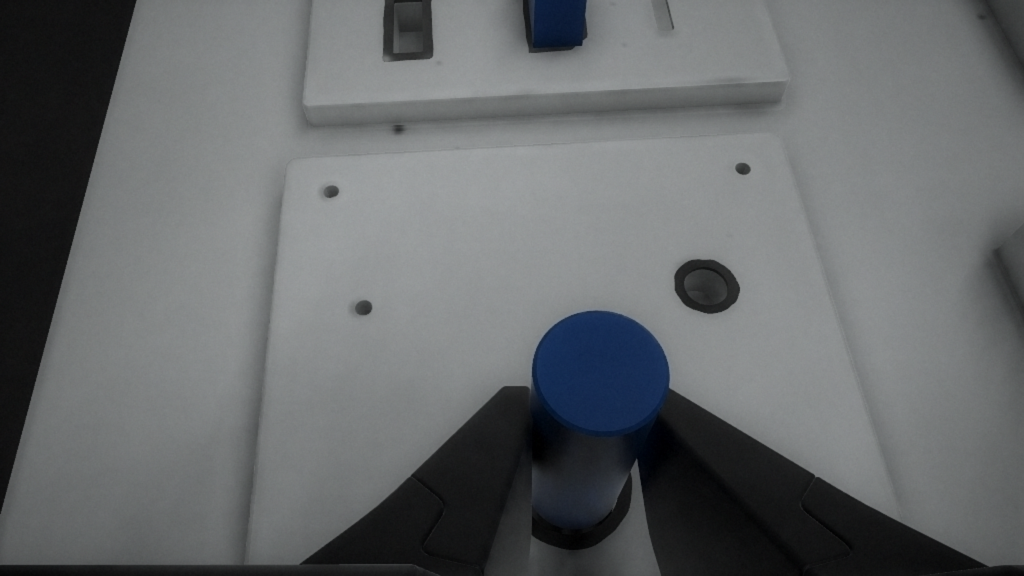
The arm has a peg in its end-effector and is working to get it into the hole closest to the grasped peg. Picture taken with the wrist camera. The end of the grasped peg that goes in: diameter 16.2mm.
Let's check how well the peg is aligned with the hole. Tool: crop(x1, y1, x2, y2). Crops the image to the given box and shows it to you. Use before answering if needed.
crop(450, 310, 710, 570)
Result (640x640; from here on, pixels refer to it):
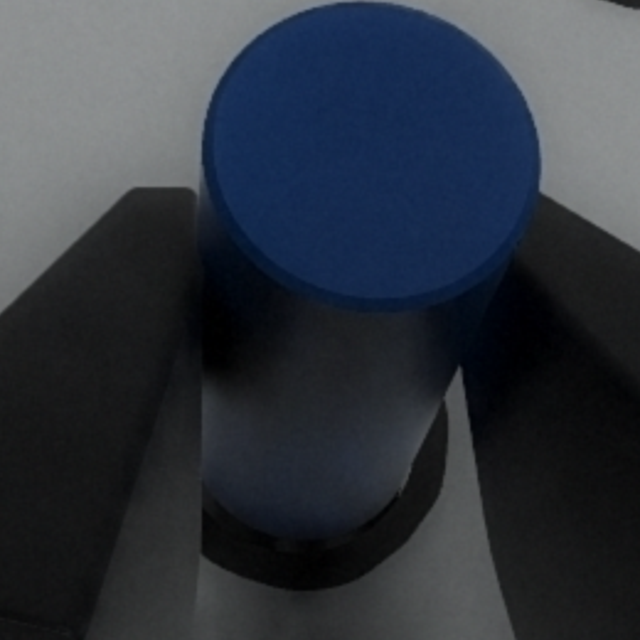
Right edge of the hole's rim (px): (413, 460)
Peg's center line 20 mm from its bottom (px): (321, 337)

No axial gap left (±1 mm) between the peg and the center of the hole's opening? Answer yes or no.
Yes

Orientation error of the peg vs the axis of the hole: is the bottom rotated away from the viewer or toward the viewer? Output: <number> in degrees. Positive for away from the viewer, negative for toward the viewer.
0
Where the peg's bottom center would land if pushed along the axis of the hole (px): (300, 425)
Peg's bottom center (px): (300, 424)
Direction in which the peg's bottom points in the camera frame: [0.00, 0.49, 0.87]
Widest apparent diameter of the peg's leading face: 232 px
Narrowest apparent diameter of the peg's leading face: 223 px
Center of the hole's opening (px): (294, 428)
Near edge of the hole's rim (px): (266, 549)

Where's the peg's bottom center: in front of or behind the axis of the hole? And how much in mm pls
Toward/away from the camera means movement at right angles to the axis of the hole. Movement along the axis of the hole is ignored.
0 mm
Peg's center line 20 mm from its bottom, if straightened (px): (321, 335)
